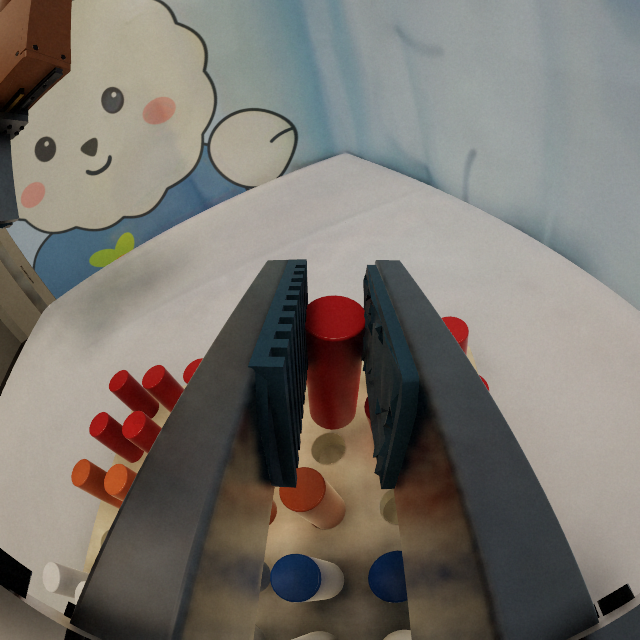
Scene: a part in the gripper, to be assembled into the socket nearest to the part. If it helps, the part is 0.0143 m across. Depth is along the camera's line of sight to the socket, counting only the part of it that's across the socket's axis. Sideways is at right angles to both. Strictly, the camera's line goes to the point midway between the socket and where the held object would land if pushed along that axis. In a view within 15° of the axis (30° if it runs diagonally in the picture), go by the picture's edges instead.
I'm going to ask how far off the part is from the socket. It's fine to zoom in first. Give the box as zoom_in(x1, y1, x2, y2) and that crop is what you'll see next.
zoom_in(210, 250, 460, 500)
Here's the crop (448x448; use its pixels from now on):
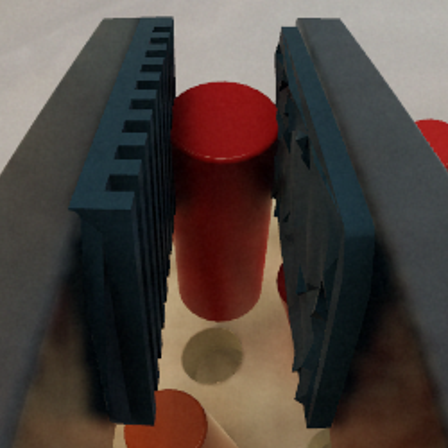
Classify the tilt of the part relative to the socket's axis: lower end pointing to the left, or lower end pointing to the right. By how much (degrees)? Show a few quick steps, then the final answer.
Lower end at (220, 286)
30 mm back along its center line: (221, 173)
If it were straight, that would be at (166, 176)
The difference has a component of 49.1 px to the right
At about 7.41 px/mm, that's 49.1 / 7.41 = 6.6 mm
Its upper end leans asin(6.6 / 30) = 13° that way, so its lower end points to the left
=> 13 degrees left
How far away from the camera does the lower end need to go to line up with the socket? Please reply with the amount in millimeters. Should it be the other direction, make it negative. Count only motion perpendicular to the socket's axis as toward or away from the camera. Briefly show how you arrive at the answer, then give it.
Lower end at (220, 286), socket at (211, 354)
Gap along the axis ≈ 32.2 mm
Pushed straight in, it lands at (255, 358)
Its miss has a component of 24.3 px nearer to the camera
Scale that way ≈ 3.98 px/mm
Offset = 24.3 / 3.98 = 6.1 mm
=> 6.1
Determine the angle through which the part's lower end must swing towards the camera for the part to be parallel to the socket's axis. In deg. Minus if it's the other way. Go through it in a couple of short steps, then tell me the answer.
Lower end at (220, 286)
30 mm back along its center line: (221, 173)
If it were straight, that would be at (166, 176)
The difference has a component of 18.6 px nearer to the camera
At about 5.37 px/mm, that's 18.6 / 5.37 = 3.5 mm
Its upper end leans asin(3.5 / 30) = 7° that way, so its lower end points further from the camera
=> 7
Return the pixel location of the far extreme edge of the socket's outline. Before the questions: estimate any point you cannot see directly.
(198, 331)
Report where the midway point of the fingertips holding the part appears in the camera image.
(221, 105)
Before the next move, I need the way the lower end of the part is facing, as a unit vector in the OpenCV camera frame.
[0.02, 0.72, 0.69]
